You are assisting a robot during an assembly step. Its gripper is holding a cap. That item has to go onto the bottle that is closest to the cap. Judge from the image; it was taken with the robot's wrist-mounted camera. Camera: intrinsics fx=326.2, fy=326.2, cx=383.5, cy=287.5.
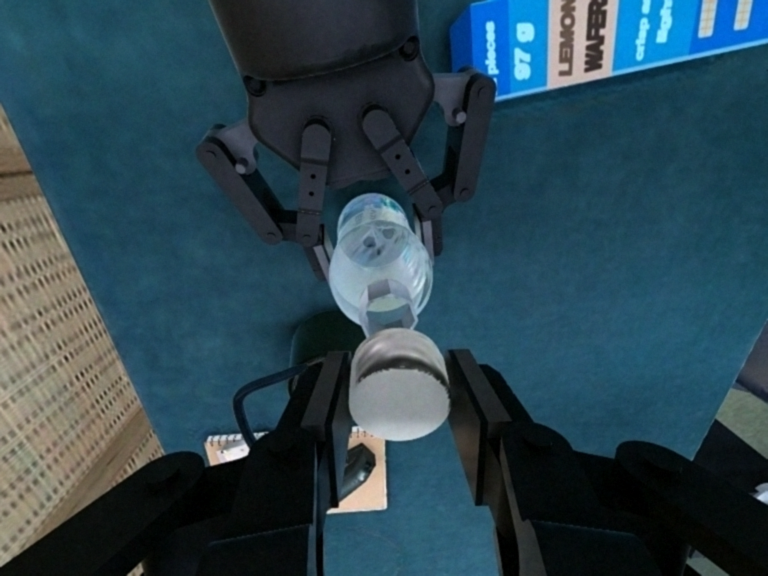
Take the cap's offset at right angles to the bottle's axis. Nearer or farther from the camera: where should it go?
farther
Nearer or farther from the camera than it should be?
nearer
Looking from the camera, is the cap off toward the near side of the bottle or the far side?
Near side
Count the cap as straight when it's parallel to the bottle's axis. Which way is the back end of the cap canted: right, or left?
It's canted left.
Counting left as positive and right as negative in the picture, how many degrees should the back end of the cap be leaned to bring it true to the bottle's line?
-4°
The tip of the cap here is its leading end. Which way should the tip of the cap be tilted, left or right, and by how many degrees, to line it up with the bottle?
Left, 4 degrees
